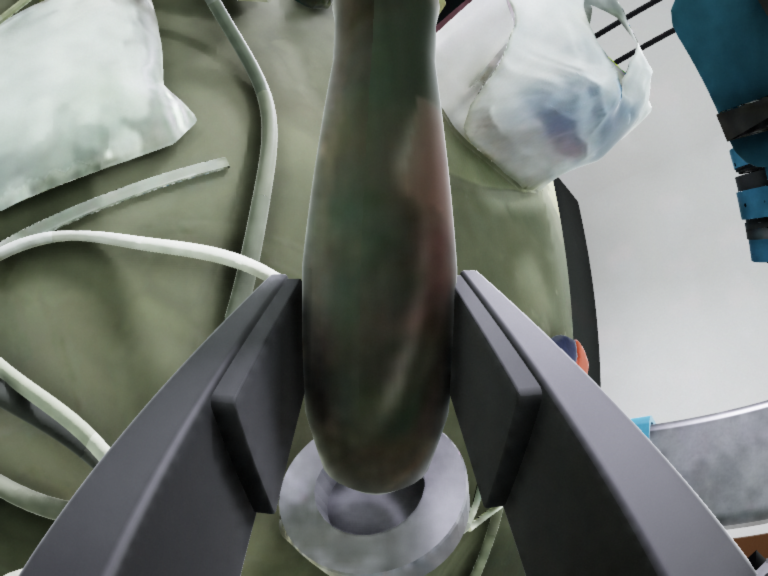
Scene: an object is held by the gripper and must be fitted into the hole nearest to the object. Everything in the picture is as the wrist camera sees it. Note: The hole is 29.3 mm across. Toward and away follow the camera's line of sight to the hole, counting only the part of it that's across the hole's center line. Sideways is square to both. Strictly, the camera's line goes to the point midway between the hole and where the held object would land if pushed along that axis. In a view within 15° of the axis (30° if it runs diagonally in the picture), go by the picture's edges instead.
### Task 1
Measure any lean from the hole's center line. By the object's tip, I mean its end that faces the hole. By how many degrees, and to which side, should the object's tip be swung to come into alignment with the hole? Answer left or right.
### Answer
20 degrees, right
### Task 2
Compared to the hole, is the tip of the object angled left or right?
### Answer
Left.
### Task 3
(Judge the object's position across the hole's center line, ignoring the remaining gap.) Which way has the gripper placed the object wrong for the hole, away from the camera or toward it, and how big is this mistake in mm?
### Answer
Toward the camera, 1.3 mm.
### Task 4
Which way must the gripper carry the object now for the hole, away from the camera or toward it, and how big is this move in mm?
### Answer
Away from the camera, 1.3 mm.
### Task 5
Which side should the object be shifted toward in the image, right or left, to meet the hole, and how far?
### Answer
Left, 2.2 mm
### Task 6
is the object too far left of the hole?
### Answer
no
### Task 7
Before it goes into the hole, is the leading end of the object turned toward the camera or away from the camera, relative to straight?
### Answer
toward
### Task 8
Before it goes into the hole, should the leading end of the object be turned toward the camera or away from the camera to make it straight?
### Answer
away
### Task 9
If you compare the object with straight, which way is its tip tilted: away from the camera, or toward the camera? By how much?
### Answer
Toward the camera, 13 degrees
